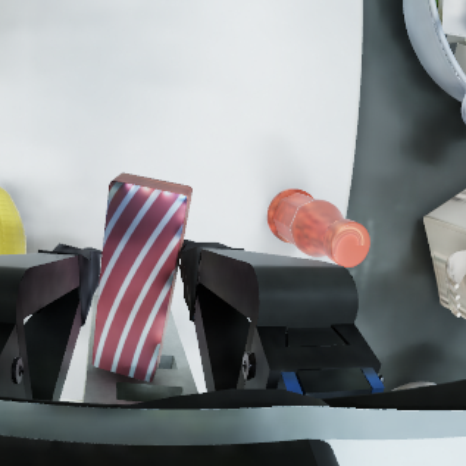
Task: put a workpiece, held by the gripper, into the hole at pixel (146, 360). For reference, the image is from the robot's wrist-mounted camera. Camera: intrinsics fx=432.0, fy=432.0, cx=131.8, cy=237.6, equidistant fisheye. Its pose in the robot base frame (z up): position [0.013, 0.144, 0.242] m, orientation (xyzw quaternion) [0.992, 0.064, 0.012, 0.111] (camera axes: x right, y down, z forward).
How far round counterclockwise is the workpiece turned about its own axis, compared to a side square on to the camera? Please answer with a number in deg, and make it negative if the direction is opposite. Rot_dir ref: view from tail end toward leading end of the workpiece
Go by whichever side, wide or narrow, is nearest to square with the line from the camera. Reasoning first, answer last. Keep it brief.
Across its leading end, its midline runs from (95, 357) to (155, 374)
Square to the camera, that would run from (94, 361) to (156, 370)
So it's rolled about 11° clockwise
Answer: -11
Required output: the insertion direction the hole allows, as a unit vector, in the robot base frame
[0.00, -1.00, 0.00]
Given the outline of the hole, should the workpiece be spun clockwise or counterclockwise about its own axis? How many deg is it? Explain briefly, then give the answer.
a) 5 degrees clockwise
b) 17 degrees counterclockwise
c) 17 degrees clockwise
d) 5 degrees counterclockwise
Across its leading end, its midline runs from (95, 357) to (155, 374)
Matched to the hole, that would run from (94, 363) to (156, 368)
So it's rolled about 17° clockwise
Answer: b
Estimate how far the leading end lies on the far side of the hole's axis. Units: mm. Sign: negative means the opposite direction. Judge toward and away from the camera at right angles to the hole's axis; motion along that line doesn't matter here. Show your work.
Leading end at (125, 366), hole at (146, 360)
Gap along the axis ≈ 2.3 mm
Pushed straight in, it lands at (124, 371)
Its miss has a component of 14.1 px towards the camera
Scale that way ≈ 1.17 px/mm
Offset = 14.1 / 1.17 = 12.1 mm
Answer: -12.1
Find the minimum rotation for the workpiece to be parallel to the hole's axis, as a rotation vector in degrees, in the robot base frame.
[-12, 0, -1]
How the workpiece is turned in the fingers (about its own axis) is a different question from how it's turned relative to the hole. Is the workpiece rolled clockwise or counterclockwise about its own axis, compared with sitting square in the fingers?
Clockwise
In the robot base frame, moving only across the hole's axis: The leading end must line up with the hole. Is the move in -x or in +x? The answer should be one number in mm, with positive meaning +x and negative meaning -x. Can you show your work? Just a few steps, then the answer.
Move right ≈ 8.0 mm, along [1.00, 0.00, 0.09]
Move away from the camera ≈ 12.0 mm, along [0.09, 0.00, -1.00]
x: 8.0 × 1.0 + 12.0 × 0.09 = 9.1 mm
Answer: +9.1
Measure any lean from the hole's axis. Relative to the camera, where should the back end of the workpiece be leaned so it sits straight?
Away from the camera
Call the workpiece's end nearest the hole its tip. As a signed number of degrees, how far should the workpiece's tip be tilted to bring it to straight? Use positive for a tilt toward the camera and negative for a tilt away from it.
+12°
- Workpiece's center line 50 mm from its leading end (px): (141, 255)
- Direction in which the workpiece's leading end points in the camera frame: [-0.12, 0.90, 0.42]
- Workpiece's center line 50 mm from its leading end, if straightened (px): (142, 245)
